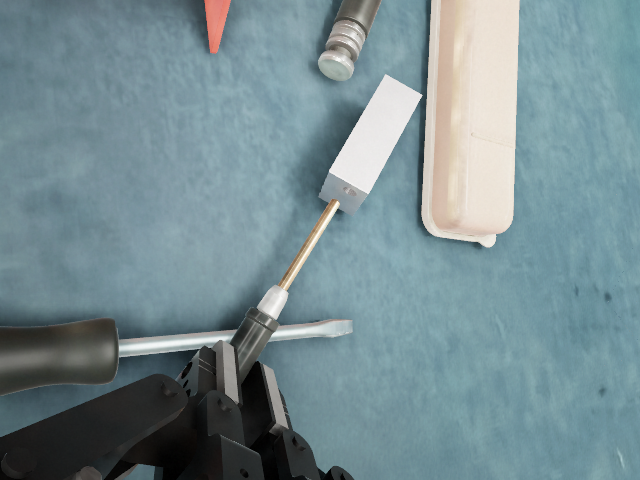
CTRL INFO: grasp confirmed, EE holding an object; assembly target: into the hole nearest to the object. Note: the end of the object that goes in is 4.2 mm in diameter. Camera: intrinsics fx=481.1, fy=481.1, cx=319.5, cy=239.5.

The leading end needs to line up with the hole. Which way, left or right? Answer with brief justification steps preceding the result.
Leading end at (336,199), hole at (350,191)
Gap along the axis ≈ 4.1 mm
Pushed straight in, it lands at (341,192)
Its miss has a component of 7.4 px left
Scale that way ≈ 2.38 px/mm
Offset = 7.4 / 2.38 = 3.1 mm
=> right

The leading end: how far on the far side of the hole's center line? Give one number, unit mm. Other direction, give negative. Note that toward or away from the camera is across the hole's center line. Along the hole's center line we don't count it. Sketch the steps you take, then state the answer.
Leading end at (336,199), hole at (350,191)
Gap along the axis ≈ 4.1 mm
Pushed straight in, it lands at (341,192)
Its miss has a component of 4.8 px away from the camera
Scale that way ≈ 0.97 px/mm
Offset = 4.8 / 0.97 = 4.9 mm
=> 4.9

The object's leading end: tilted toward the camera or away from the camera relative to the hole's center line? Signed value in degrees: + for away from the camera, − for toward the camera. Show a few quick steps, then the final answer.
If it were straight, the object would be seen about 67° from end-on
It's seen about 71° from end-on
Its back end leans 71 - 67 = 4° away from the camera, so its leading end points toward the camera
=> -4

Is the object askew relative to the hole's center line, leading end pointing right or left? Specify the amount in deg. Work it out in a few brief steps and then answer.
Leading end at (336,199)
50 mm back along its center line: (274,301)
If it were straight, that would be at (278,302)
The difference has a component of 4.9 px left
At about 2.53 px/mm, that's 4.9 / 2.53 = 1.9 mm
Its back end leans asin(1.9 / 50) = 2° that way, so its leading end points right
=> right, 2°

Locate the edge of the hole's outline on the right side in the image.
(356,195)

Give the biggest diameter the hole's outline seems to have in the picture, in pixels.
15 px

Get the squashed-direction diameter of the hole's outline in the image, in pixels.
6 px

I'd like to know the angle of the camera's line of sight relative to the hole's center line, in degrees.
66°
